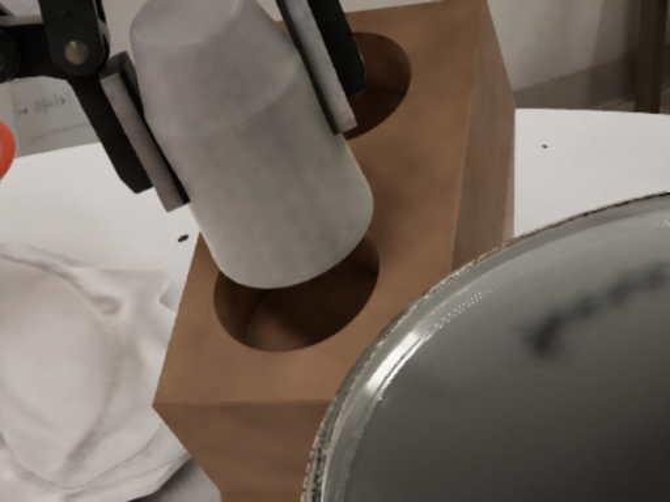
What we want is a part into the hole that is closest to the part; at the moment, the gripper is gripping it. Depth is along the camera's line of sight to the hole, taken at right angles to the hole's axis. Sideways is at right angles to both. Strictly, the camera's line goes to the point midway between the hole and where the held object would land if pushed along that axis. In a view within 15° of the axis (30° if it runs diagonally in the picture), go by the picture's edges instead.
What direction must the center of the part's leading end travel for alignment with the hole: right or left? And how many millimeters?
6.1 mm left
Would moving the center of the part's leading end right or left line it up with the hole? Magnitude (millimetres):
6.1 mm left
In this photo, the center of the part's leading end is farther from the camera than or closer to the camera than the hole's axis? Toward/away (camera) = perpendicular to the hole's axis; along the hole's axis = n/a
Farther
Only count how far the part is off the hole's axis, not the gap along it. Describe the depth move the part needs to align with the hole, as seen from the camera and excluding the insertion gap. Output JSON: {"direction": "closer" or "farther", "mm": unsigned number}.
{"direction": "closer", "mm": 3.4}
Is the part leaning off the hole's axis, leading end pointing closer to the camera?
Yes
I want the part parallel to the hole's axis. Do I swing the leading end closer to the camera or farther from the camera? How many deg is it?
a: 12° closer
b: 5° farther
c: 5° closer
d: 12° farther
b
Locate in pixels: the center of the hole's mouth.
[295, 278]
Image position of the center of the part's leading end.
[292, 223]
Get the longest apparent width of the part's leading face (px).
170
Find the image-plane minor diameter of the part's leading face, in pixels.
112
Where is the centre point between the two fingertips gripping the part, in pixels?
[263, 166]
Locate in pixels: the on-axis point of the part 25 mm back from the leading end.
[257, 155]
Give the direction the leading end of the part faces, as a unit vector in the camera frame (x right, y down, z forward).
[0.32, 0.66, 0.68]
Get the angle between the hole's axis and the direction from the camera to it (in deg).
41
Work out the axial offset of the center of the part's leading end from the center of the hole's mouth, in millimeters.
15.6
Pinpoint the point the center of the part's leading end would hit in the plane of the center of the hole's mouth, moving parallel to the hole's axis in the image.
[310, 258]
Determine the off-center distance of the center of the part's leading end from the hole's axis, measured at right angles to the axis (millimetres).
7.0
